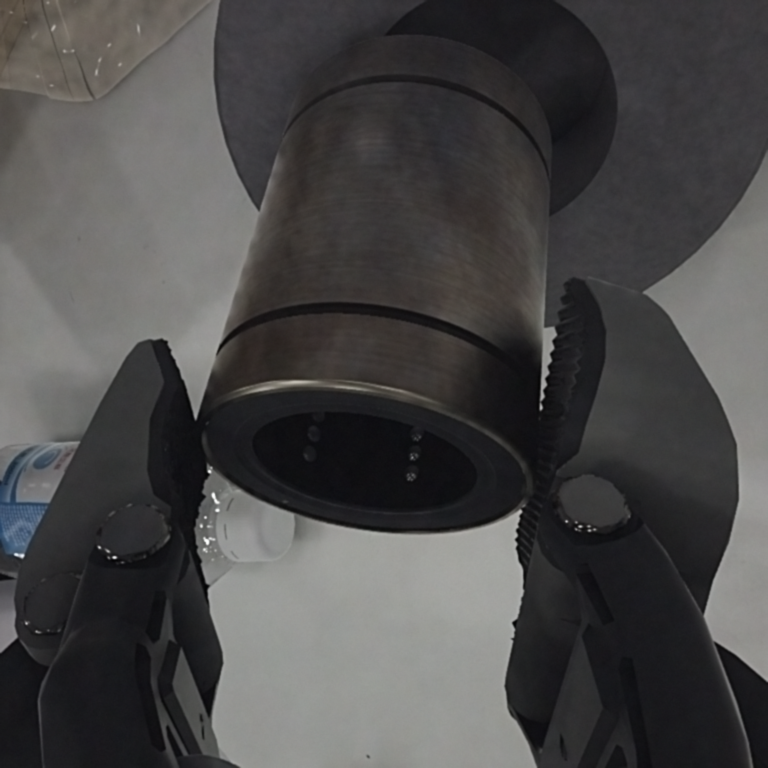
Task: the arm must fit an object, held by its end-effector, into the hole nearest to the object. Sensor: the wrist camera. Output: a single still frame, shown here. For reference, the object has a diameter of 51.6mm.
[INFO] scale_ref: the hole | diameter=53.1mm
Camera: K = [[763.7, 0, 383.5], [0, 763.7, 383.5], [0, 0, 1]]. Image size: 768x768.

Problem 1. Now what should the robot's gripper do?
Swing the object's rear end 14.5 degrees nearer to the camera, pivoting on its leading end. Move the object 12.1 mm to the right and 1.9 mm nearer to the camera. Then slide it straight in.

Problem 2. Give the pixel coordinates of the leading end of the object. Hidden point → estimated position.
(418, 151)

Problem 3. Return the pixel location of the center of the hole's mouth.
(483, 123)

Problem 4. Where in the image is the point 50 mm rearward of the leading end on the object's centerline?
(381, 363)

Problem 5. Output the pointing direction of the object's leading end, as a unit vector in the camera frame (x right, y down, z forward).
[0.14, -0.85, 0.50]

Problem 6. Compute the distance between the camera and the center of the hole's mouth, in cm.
16.8 cm

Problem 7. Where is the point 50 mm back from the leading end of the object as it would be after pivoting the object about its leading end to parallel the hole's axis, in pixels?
(380, 310)

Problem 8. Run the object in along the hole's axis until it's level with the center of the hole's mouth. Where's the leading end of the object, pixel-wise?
(424, 122)
